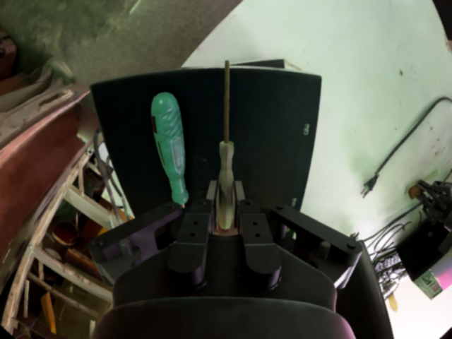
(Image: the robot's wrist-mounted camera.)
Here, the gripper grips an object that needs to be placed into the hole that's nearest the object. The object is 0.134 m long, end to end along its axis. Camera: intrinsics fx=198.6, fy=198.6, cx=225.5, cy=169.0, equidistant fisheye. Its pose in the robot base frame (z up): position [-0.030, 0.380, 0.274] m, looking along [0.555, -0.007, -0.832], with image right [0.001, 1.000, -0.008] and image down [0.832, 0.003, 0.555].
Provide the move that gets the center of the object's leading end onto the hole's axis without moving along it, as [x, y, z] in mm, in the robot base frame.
[0.0, -1.6, -0.3]
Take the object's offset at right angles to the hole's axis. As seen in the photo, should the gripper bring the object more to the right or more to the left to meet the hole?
It should bring it more to the left.
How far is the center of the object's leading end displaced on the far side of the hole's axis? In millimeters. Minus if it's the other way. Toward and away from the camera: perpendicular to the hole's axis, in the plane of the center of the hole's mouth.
-0.4
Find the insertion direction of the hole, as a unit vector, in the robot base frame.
[1.00, 0.00, 0.00]
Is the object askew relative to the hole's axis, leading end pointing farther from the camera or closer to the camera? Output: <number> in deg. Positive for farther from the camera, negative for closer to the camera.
-9
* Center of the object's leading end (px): (225, 225)
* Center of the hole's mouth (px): (223, 227)
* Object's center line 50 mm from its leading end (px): (225, 175)
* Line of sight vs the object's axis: 50°
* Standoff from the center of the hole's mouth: 2.9 mm
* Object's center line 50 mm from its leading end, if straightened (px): (225, 180)
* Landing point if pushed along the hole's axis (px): (225, 227)
